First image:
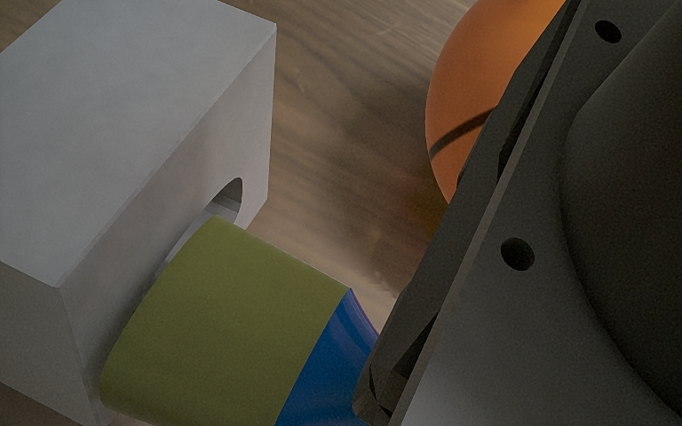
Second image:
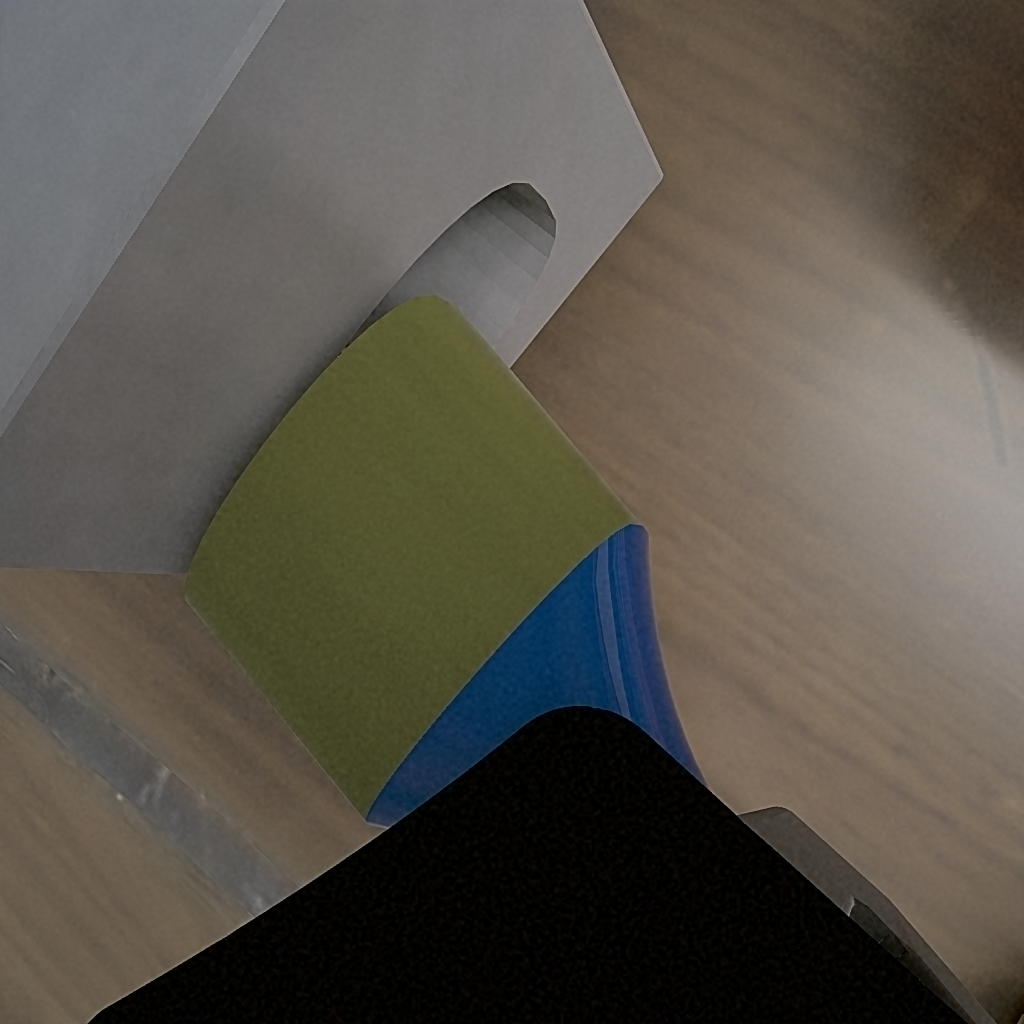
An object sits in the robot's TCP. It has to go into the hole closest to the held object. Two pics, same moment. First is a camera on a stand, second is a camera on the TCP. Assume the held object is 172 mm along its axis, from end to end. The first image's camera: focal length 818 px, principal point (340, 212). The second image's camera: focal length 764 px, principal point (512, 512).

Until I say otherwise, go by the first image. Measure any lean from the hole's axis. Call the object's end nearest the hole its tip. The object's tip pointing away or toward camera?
away

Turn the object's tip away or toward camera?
toward

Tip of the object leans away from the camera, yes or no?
Yes

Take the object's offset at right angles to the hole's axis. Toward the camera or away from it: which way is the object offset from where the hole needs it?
Toward

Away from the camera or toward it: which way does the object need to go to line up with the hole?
away

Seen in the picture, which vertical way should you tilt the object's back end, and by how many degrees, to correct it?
Down, 2°

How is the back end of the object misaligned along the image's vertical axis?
Tilted up

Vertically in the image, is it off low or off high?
Low

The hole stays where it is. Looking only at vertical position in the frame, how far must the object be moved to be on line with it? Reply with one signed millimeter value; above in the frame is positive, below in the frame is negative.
+13 mm

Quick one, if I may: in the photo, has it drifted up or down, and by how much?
Down, 13 mm
